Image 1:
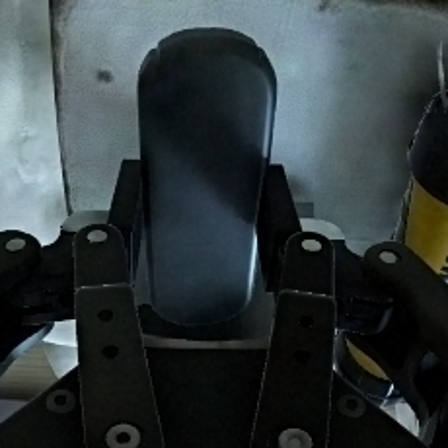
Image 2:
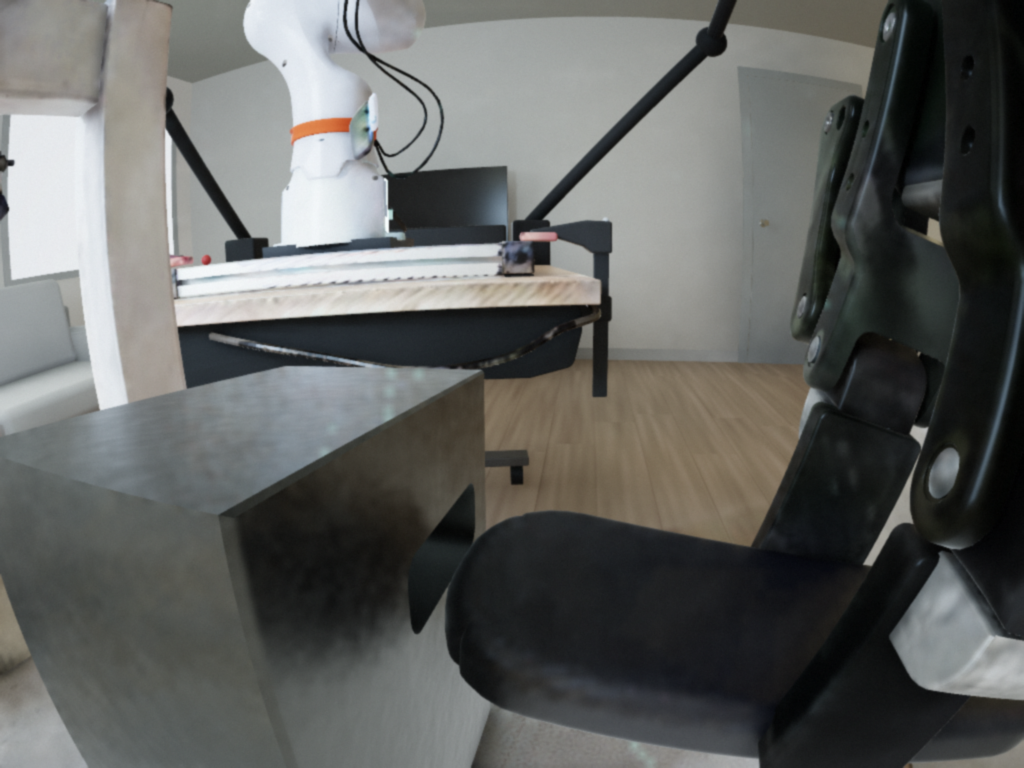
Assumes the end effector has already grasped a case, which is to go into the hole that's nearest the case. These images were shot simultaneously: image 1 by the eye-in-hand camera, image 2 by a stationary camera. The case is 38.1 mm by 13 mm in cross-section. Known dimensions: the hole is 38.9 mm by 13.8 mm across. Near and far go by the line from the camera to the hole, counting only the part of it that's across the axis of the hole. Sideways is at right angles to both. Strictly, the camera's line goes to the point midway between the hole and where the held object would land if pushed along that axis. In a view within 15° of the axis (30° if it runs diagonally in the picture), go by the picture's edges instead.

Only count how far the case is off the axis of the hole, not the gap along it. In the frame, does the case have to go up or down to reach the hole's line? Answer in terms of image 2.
It has to go up in the frame.
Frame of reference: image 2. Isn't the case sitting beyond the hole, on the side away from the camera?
No
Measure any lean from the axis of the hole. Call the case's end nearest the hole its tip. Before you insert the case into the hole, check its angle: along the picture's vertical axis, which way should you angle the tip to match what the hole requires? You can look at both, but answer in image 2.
Down
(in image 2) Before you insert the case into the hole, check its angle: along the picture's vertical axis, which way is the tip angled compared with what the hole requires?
Up
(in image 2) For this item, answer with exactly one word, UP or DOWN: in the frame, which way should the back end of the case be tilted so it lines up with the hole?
UP
